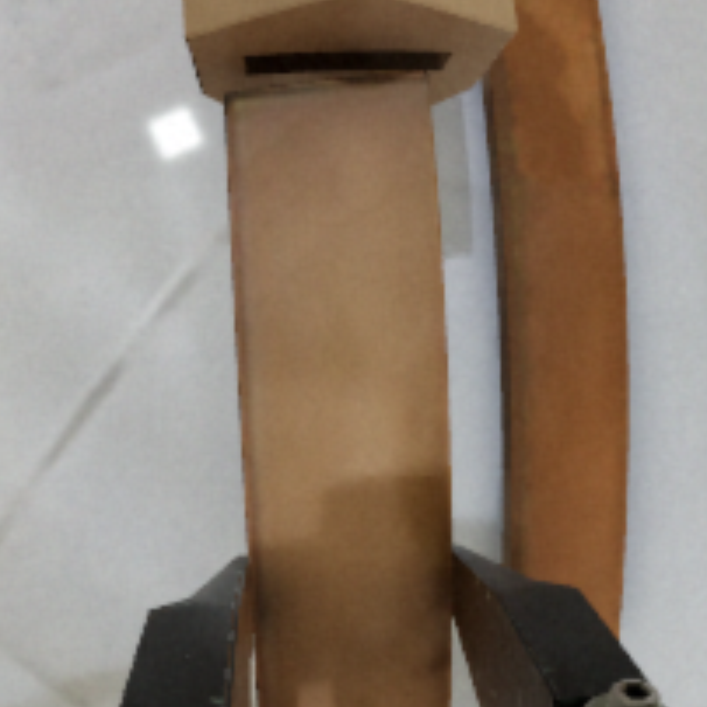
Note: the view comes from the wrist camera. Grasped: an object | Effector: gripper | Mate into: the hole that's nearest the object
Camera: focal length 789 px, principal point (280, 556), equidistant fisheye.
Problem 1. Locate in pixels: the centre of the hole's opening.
(346, 61)
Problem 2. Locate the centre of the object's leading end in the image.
(327, 84)
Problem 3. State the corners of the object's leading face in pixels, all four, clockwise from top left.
(223, 86), (427, 69), (426, 88), (234, 103)
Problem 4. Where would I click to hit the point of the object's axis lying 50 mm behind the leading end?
(344, 370)
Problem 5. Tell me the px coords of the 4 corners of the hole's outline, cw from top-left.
(242, 56), (453, 51), (441, 70), (244, 75)
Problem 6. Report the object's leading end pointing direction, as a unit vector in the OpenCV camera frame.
[-0.05, -0.98, -0.21]
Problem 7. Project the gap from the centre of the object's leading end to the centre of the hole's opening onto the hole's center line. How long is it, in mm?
4.6 mm
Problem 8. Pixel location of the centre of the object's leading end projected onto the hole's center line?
(348, 85)
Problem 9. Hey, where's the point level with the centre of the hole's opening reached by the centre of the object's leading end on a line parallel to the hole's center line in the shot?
(325, 60)
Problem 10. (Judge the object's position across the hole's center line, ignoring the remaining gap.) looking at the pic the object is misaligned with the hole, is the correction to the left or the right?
to the right
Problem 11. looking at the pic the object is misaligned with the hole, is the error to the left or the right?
to the left
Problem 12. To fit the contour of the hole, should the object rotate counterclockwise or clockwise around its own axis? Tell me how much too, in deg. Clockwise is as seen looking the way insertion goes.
clockwise, 9°
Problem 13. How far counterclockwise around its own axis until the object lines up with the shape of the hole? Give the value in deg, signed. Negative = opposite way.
-9
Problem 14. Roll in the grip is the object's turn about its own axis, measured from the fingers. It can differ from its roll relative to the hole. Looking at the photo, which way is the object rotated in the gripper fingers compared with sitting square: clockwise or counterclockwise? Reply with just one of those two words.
counterclockwise
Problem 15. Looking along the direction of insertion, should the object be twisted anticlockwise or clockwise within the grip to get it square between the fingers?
clockwise
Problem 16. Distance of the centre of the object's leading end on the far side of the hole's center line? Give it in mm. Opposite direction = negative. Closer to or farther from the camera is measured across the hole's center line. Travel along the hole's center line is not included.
-0.8
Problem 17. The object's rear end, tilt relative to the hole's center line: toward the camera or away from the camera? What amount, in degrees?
toward, 3°
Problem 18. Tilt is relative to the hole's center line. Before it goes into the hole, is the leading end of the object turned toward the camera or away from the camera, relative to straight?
away
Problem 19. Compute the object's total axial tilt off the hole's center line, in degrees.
3°
